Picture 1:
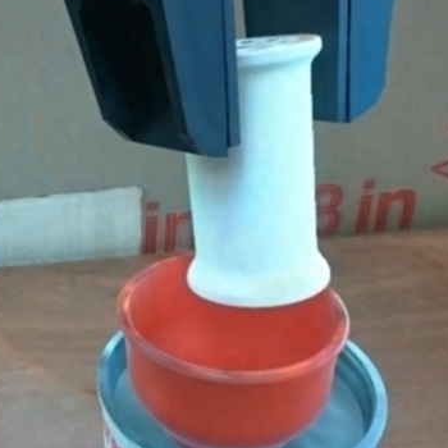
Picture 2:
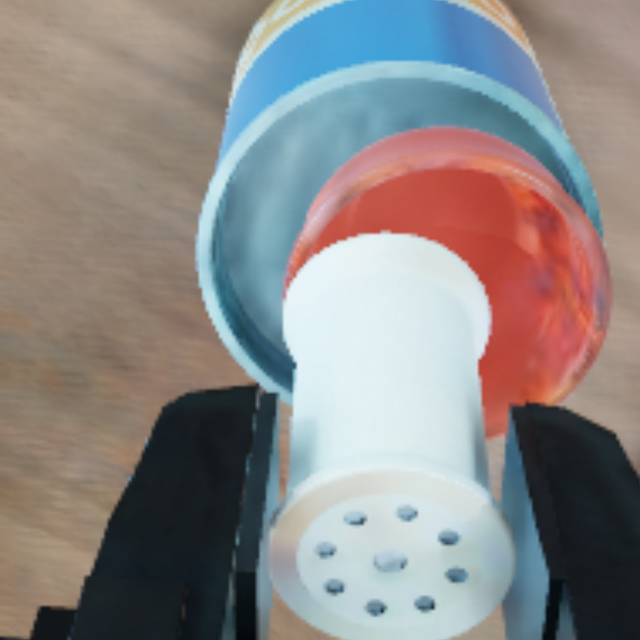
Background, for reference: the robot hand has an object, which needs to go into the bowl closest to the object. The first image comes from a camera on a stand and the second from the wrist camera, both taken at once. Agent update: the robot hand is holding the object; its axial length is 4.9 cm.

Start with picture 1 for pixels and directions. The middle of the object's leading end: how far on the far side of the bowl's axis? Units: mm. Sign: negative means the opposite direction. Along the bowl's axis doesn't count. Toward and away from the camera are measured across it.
6.8

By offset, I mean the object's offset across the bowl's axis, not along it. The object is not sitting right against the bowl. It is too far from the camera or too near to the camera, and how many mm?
Too far from the camera, by 6.8 mm.

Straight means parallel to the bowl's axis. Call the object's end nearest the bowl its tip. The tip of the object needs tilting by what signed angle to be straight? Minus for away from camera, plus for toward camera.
-7°

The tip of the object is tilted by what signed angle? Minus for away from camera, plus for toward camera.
+7°

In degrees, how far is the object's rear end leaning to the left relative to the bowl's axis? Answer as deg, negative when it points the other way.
7

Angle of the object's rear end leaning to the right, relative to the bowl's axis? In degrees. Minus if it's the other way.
-7

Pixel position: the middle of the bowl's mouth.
[228, 304]

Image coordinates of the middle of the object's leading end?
[256, 277]

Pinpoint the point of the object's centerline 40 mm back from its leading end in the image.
[243, 91]

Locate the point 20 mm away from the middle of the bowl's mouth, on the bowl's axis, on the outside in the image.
[232, 218]

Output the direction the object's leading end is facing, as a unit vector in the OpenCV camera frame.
[0.15, 0.95, 0.28]

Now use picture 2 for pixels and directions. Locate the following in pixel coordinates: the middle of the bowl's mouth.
[445, 307]

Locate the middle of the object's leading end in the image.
[385, 318]

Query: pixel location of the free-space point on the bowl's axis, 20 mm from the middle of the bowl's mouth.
[455, 372]

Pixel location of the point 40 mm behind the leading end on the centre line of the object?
[388, 510]

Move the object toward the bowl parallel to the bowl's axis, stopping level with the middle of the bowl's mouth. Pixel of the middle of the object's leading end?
[384, 309]

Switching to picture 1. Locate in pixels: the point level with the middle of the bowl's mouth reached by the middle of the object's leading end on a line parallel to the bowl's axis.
[256, 289]
